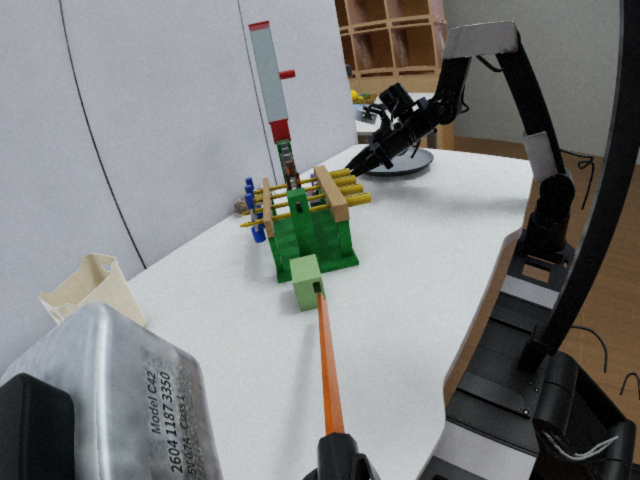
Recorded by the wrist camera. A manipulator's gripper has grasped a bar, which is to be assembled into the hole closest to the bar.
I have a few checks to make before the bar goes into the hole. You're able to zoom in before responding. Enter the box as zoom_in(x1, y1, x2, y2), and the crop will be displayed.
zoom_in(270, 250, 370, 350)
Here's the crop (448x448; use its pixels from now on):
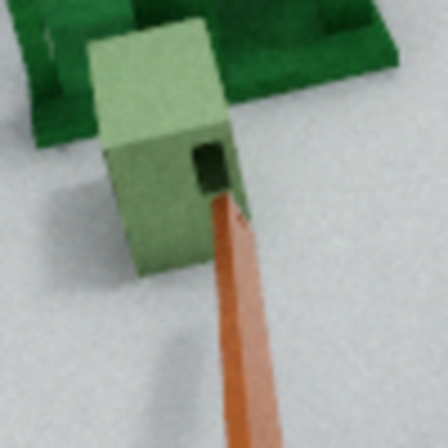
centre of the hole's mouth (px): x=211, y=168
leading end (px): x=231, y=201
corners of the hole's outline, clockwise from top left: x=189, y=147, x=221, y=139, x=231, y=188, x=200, y=195
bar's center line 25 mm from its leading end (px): x=234, y=231
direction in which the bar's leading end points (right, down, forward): [-0.03, -0.16, 0.99]
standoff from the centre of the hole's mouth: 18.6 mm
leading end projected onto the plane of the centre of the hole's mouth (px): x=221, y=161
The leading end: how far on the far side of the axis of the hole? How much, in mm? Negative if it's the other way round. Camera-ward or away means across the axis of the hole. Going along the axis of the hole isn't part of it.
-1.6
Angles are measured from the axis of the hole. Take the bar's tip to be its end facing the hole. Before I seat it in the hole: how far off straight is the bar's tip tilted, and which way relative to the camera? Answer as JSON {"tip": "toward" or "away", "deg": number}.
{"tip": "away", "deg": 21}
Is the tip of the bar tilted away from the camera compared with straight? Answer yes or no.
yes
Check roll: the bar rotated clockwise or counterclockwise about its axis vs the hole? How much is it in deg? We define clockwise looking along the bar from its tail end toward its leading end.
Can't tell exactly from this view: somewhere between 4° counterclockwise and 32° counterclockwise. I'd look again from closer, or from another side.
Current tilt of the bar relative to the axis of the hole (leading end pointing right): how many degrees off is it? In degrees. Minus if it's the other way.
3
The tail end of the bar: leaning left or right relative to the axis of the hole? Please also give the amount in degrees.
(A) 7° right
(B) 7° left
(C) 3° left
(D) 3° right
C
